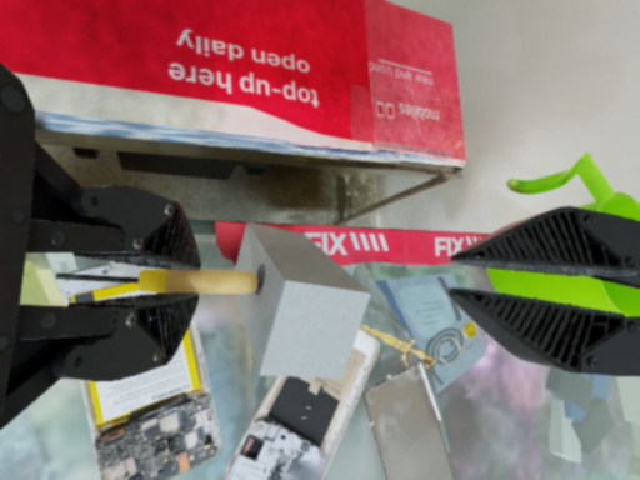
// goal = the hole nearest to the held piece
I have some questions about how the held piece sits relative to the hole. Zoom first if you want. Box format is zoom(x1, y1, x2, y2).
zoom(140, 200, 270, 330)
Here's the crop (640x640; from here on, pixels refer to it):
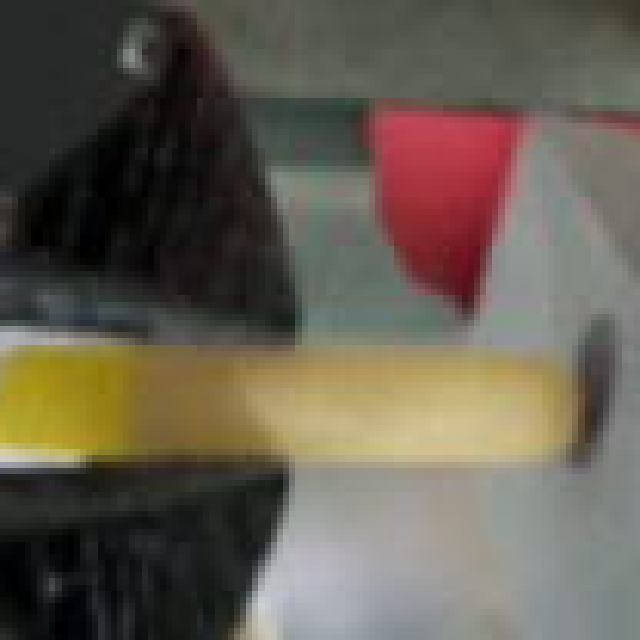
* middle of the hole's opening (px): (590, 391)
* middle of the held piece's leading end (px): (567, 407)
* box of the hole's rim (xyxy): [569, 323, 612, 460]
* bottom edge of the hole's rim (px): (578, 460)
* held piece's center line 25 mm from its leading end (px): (356, 403)
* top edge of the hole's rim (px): (602, 322)
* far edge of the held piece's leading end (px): (553, 405)
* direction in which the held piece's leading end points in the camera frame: [0.88, 0.07, 0.47]
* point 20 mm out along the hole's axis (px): (424, 366)
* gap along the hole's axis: 2.0 mm
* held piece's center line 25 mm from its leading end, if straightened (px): (357, 376)
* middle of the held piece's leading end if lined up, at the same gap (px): (574, 388)
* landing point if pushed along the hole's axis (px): (583, 409)
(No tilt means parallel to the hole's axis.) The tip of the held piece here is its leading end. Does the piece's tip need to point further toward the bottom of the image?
Yes
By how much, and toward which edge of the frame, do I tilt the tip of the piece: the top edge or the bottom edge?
7° toward the bottom edge
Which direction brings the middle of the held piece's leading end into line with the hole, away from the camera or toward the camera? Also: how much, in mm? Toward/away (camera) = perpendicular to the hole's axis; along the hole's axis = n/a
Unclear from this view: probably between 4.0 mm toward and 8.0 mm away. I'd look again from closer, or from another side.
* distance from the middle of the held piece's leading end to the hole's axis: 2.9 mm
